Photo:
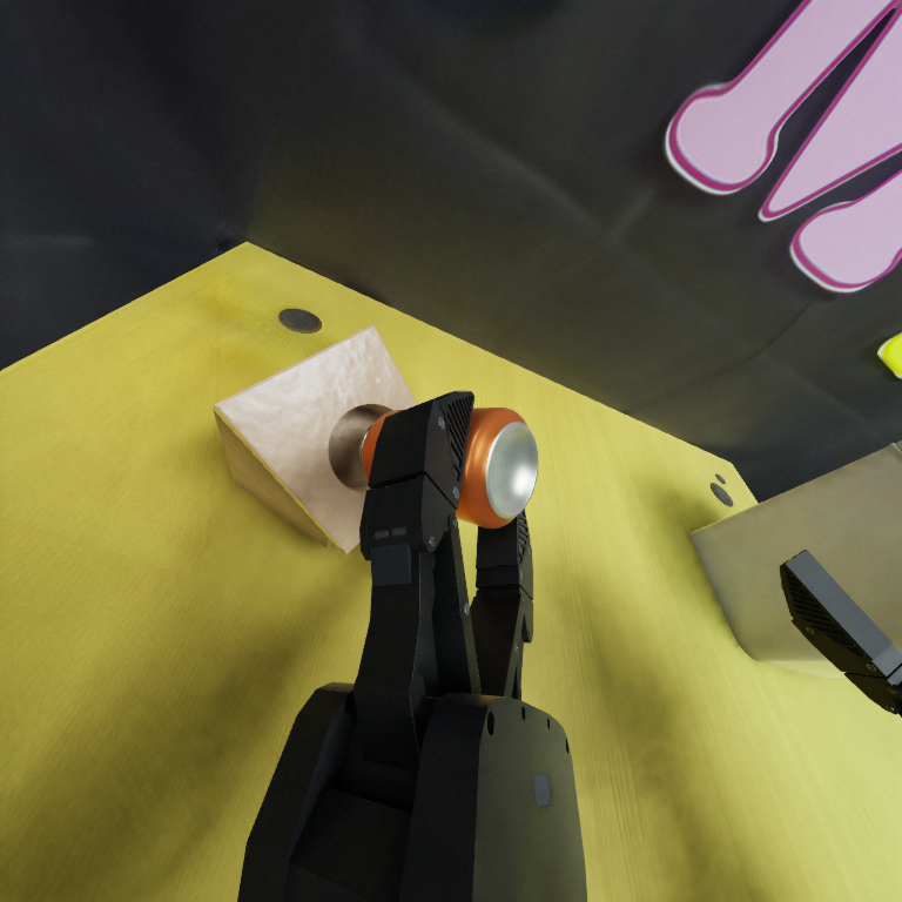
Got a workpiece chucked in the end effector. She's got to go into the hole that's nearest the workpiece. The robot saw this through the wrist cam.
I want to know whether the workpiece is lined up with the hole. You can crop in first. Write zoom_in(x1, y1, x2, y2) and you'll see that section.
zoom_in(280, 270, 560, 550)
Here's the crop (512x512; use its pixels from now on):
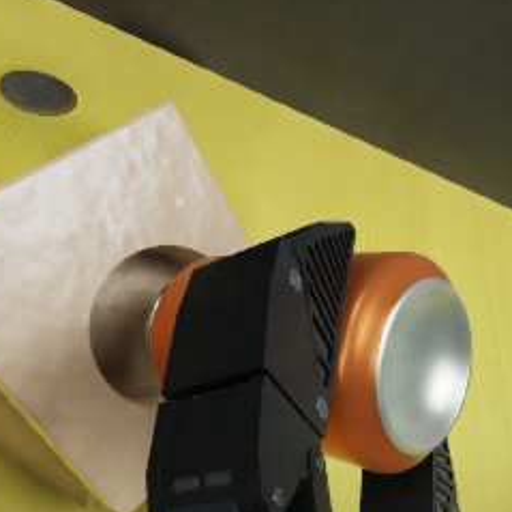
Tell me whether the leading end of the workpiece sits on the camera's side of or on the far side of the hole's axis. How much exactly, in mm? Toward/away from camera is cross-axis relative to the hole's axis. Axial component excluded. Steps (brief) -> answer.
Leading end at [201, 333], hole at [173, 328]
Gap along the axis ≈ 3.1 mm
Pushed straight in, it lands at [197, 332]
Its miss has a component of 24.2 px away from the camera
Scale that way ≈ 2.11 px/mm
Offset = 24.2 / 2.11 = 11.5 mm
Final answer: Far side, 11.5 mm
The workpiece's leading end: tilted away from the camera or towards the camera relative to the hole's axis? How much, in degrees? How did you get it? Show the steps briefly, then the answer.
If it were straight, the workpiece would be seen about 28° from end-on
It's seen about 35° from end-on
Its tail end leans 35 - 28 = 7° away from the camera, so its leading end points towards the camera
Final answer: Towards, 7°
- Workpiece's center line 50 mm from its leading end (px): [278, 344]
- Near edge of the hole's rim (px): [89, 317]
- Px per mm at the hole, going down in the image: 2.4
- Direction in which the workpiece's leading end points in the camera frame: [-0.72, -0.08, 0.68]
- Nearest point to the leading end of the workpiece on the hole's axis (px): [177, 328]
